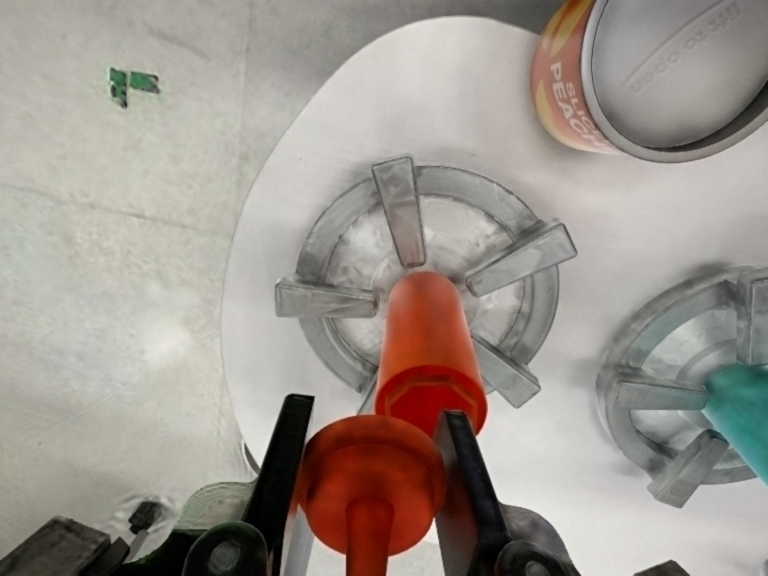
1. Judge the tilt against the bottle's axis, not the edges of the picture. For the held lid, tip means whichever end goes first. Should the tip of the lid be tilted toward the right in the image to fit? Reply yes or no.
yes

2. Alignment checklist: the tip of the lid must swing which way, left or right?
right

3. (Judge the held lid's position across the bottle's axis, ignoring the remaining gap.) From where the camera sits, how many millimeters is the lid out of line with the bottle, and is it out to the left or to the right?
16 mm, to the left

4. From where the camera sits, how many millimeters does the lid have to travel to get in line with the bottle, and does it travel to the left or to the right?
16 mm, to the right

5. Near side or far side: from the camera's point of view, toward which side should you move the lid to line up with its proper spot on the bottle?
Far side
